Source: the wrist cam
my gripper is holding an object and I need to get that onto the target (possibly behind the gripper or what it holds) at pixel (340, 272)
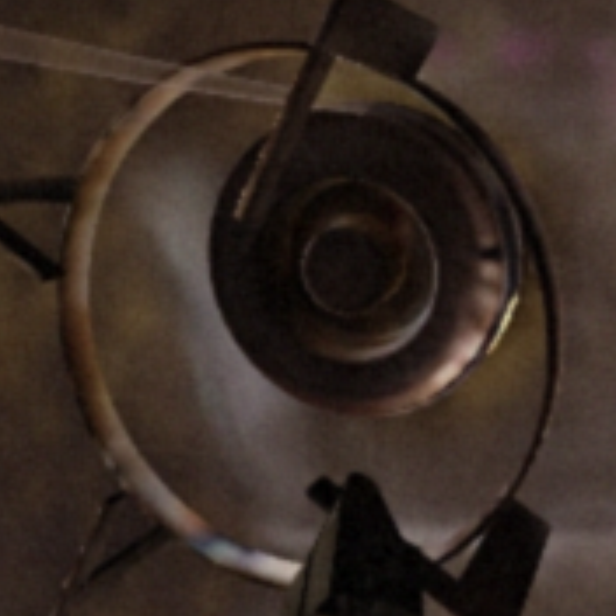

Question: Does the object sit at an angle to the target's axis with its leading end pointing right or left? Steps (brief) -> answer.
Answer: Leading end at (280, 329)
50 mm back along its center line: (200, 362)
If it were straight, that would be at (206, 378)
The difference has a component of 6.4 px left
At about 2.97 px/mm, that's 6.4 / 2.97 = 2.2 mm
Its rear end leans asin(2.2 / 50) = 3° that way, so its leading end points right
Answer: Right
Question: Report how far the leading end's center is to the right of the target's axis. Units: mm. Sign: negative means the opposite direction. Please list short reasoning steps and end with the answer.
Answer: Leading end at (280, 329), target at (340, 272)
Gap along the axis ≈ 79.2 mm
Pushed straight on, it lands at (358, 277)
Its miss has a component of 18.7 px right
Scale that way ≈ 2.13 px/mm
Offset = 18.7 / 2.13 = 8.8 mm
Answer: 8.8
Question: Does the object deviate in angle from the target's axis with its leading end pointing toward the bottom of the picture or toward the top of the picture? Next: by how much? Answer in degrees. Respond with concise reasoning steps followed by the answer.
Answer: Leading end at (280, 329)
50 mm back along its center line: (200, 362)
If it were straight, that would be at (206, 378)
The difference has a component of 14.7 px toward the top of the picture
At about 3.16 px/mm, that's 14.7 / 3.16 = 4.7 mm
Its rear end leans asin(4.7 / 50) = 5° that way, so its leading end points toward the bottom of the picture
Answer: 5° down
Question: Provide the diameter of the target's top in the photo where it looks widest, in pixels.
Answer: 250
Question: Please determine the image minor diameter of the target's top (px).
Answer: 228
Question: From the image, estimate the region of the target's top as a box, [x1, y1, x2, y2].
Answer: [231, 145, 466, 389]
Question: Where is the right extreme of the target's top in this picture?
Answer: (466, 288)
